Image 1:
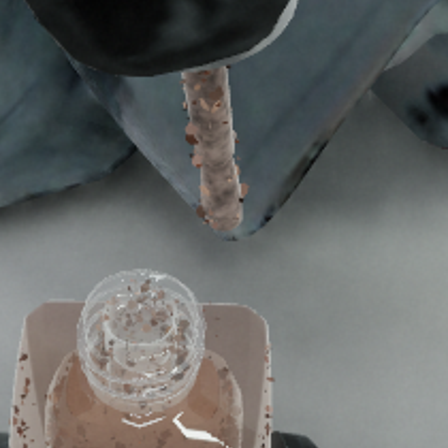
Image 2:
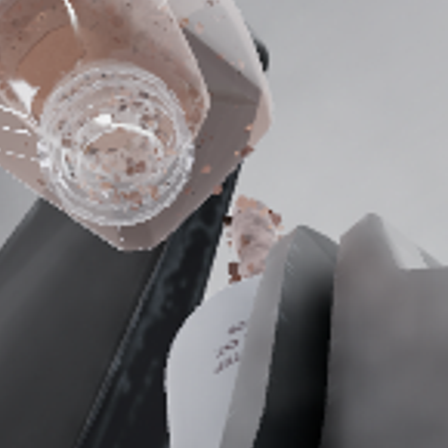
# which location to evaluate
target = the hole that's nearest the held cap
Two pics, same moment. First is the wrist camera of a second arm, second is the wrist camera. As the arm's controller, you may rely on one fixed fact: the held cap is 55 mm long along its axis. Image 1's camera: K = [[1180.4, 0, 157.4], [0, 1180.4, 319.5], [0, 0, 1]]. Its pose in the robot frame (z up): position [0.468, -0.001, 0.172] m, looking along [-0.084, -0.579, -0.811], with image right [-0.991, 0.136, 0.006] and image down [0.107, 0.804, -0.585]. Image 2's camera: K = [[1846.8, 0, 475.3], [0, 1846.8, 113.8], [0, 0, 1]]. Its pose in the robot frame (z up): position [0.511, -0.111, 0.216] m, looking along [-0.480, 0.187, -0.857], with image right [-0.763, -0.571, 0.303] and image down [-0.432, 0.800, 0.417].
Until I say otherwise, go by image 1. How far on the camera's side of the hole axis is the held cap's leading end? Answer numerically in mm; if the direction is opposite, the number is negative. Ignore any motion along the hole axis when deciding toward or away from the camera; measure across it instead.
-5.2
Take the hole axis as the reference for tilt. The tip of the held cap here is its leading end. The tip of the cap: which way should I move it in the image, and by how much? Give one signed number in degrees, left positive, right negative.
8°
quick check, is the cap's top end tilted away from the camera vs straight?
no
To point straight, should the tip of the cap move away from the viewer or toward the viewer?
toward
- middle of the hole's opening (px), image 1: [140, 313]
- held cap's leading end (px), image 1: [221, 220]
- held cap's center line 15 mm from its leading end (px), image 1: [204, 99]
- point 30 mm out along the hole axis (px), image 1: [137, 62]
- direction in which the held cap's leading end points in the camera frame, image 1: [0.13, 0.56, 0.82]
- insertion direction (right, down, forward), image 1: [-0.01, 0.58, 0.81]
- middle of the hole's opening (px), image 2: [121, 168]
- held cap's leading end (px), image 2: [248, 212]
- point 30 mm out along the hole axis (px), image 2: [185, 373]
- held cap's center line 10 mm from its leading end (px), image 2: [258, 268]
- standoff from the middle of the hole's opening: 7.2 mm
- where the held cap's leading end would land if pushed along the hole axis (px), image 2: [230, 170]
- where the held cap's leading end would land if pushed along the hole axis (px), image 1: [217, 270]
